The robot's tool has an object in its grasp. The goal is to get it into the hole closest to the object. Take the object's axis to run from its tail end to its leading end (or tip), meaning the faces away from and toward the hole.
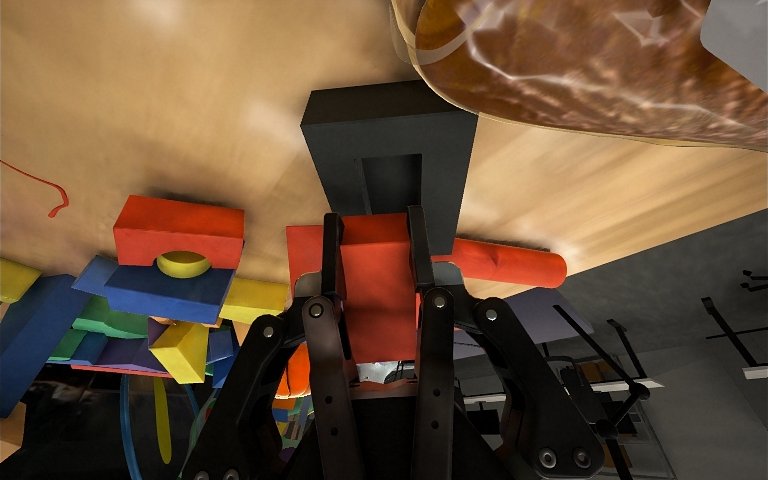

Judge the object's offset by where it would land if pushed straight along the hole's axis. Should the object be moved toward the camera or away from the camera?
toward the camera
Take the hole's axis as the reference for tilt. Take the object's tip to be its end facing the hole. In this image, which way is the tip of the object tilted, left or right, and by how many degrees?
Left, 3 degrees
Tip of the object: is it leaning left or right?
Left.
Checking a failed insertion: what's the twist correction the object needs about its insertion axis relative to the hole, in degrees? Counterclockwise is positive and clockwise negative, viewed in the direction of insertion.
3°
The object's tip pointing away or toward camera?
away
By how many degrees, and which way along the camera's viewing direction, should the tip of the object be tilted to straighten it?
28° toward the camera
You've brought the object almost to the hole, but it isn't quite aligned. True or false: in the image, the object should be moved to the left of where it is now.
False
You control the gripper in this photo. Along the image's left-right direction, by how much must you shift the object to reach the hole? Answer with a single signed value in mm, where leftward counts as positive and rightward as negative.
-10 mm
